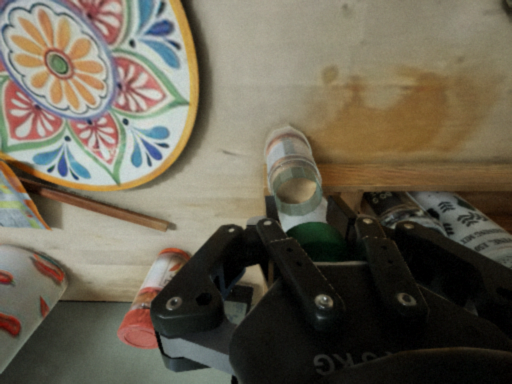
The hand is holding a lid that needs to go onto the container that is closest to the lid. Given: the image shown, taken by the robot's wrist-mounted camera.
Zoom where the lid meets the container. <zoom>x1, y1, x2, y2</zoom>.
<zoom>240, 130, 390, 280</zoom>
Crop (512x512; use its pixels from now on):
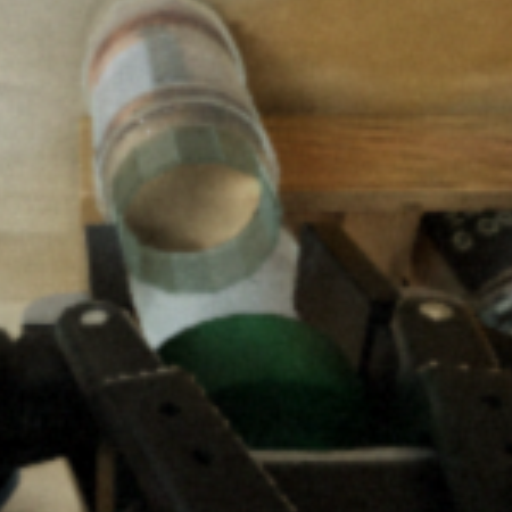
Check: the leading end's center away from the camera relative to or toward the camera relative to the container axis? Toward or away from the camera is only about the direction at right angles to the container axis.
away
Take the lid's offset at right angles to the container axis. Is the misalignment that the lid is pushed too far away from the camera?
Yes
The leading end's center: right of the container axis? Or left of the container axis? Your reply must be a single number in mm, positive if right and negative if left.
0.3
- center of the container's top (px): (197, 230)
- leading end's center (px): (239, 396)
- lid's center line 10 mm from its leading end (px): (251, 441)
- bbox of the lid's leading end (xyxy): [128, 311, 354, 470]
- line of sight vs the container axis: 35 degrees
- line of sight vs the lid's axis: 48 degrees
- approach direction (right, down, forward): [0.02, -0.54, 0.84]
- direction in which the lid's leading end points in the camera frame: [0.01, -0.55, 0.84]
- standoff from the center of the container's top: 33.5 mm
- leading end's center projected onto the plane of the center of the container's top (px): (211, 282)
